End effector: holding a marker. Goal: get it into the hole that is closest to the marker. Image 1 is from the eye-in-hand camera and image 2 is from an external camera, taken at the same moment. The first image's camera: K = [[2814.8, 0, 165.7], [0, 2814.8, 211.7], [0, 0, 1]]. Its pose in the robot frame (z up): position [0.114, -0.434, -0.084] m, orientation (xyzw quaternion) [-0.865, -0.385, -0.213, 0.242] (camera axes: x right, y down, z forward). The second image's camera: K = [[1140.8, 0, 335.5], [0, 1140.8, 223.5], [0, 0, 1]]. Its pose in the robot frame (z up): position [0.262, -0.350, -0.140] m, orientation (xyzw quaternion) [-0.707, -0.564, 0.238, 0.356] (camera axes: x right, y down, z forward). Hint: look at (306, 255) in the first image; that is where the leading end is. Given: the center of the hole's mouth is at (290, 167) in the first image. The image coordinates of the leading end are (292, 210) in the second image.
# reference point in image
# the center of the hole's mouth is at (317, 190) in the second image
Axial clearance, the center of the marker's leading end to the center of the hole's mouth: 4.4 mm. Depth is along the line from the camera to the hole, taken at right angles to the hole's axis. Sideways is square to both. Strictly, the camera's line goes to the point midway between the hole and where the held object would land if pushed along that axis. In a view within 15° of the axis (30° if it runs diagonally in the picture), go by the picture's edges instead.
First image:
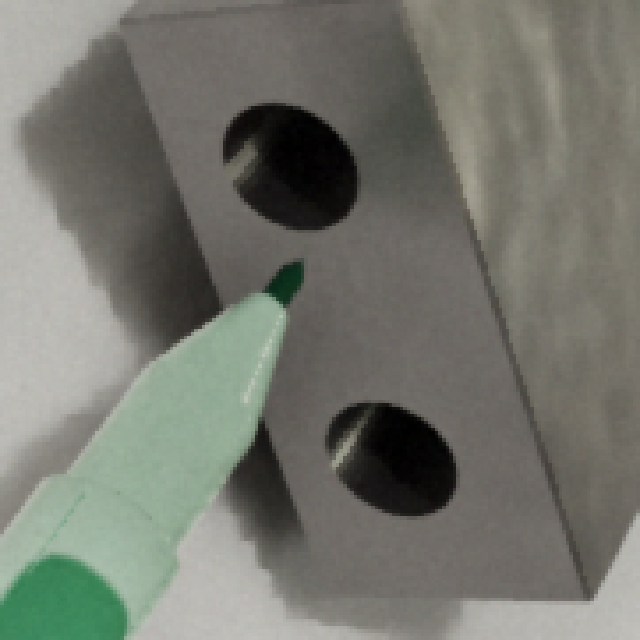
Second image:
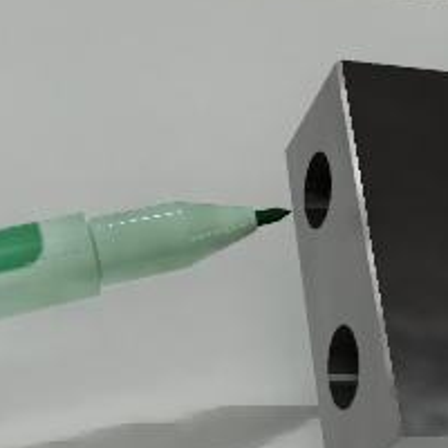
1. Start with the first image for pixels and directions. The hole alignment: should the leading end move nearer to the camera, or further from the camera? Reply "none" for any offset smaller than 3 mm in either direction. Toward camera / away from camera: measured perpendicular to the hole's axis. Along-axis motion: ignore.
none
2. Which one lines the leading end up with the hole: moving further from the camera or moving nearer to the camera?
nearer
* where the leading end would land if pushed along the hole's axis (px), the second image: (326, 212)
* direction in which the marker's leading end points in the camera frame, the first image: [0.52, -0.68, 0.53]
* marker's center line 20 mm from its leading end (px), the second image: (132, 245)
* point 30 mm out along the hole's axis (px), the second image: (79, 174)
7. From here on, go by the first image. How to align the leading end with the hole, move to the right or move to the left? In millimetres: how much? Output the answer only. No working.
4.4 mm left
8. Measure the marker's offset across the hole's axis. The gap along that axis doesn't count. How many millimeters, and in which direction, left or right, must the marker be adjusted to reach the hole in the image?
4.4 mm, left
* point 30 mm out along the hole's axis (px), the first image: (86, 424)
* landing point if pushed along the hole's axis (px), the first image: (332, 220)
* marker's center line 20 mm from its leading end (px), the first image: (150, 473)
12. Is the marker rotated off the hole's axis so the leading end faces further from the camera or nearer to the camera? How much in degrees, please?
15.5° nearer
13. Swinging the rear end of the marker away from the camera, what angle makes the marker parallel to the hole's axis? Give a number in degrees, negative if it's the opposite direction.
-15.5
